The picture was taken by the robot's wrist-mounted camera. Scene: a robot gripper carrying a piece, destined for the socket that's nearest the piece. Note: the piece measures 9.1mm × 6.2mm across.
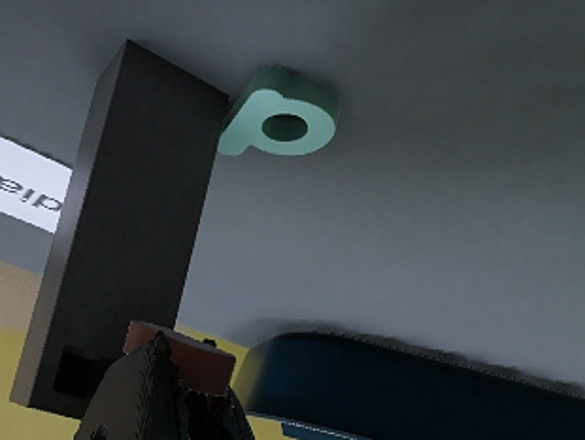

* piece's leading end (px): (142, 337)
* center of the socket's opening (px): (86, 374)
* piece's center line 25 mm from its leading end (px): (202, 368)
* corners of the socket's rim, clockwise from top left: (64, 343), (119, 359), (107, 404), (52, 390)
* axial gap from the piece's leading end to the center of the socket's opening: 20.9 mm
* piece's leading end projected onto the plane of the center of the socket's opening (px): (103, 341)
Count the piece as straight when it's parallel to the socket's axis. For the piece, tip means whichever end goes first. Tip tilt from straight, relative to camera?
4° away from the camera.
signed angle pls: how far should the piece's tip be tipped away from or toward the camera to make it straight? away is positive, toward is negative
-4°
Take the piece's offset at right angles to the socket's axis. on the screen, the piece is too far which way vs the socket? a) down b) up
b
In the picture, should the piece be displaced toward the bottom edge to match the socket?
Yes
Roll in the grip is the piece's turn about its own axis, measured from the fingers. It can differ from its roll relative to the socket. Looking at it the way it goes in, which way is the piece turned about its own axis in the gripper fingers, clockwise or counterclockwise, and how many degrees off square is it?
7° counterclockwise
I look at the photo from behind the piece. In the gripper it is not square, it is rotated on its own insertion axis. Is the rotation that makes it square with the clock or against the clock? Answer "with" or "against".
with
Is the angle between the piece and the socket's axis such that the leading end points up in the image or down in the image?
up
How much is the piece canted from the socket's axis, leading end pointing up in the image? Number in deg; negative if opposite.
13
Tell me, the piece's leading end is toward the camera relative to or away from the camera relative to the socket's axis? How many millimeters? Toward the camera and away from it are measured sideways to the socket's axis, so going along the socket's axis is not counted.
away, 4.1 mm
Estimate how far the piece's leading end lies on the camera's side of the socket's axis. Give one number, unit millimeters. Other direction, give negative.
-4.1
